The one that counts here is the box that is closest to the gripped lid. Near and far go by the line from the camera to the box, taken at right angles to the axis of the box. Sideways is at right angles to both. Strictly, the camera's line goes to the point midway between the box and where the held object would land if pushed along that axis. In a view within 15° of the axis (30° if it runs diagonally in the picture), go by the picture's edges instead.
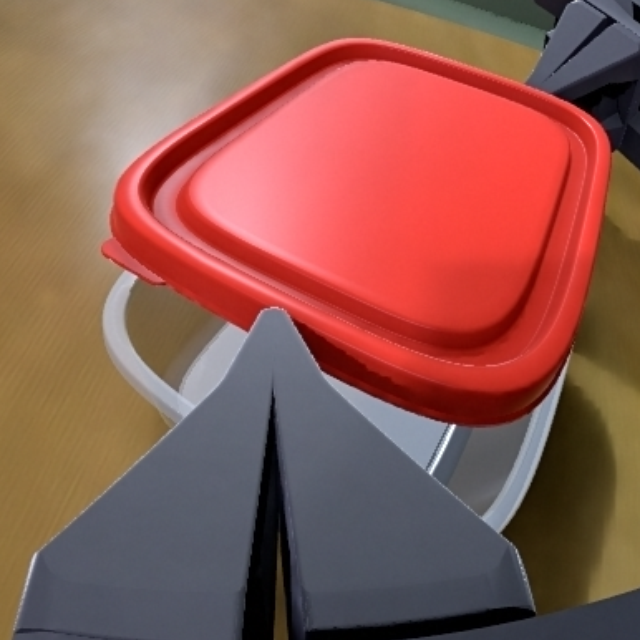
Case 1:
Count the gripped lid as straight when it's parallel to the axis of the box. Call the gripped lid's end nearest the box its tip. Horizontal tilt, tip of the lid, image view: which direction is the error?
Right
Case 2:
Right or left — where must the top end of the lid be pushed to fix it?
It must be pushed to the right.
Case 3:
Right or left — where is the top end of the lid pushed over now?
It is pushed over to the left.
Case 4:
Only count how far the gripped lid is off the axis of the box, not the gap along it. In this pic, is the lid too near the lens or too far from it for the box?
Too far
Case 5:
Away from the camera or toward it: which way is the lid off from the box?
away
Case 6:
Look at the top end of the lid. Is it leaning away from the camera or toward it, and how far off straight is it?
Away from the camera, 3 degrees
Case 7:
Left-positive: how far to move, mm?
-8.1 mm
